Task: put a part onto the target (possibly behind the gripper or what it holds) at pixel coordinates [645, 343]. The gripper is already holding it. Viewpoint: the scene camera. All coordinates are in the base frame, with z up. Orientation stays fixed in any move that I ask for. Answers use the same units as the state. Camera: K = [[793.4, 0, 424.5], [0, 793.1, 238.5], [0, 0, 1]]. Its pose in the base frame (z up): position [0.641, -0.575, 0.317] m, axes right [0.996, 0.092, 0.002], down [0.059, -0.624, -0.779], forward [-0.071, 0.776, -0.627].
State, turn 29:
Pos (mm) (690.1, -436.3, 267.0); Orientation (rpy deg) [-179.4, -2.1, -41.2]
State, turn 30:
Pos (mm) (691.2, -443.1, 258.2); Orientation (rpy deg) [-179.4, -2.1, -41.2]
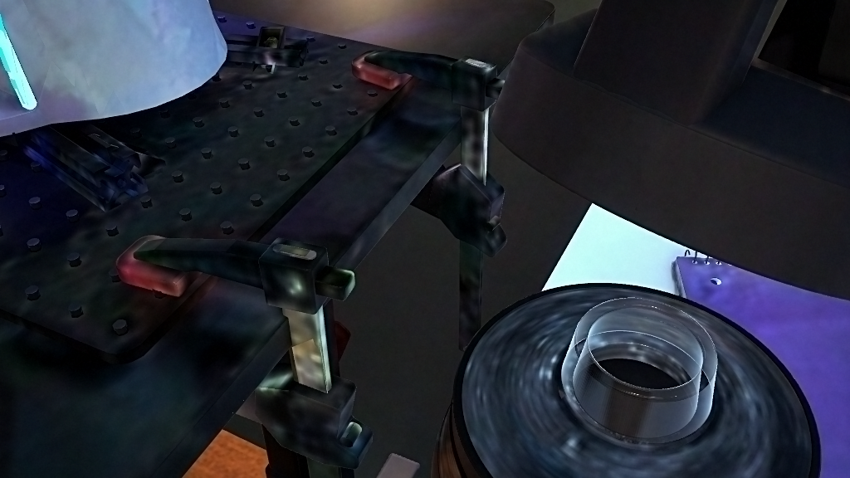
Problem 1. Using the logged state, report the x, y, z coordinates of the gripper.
(691.2, -443.1, 258.2)

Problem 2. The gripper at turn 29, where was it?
(690.1, -436.3, 267.0)

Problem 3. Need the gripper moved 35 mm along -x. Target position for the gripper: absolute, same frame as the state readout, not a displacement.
(656.2, -443.1, 258.2)
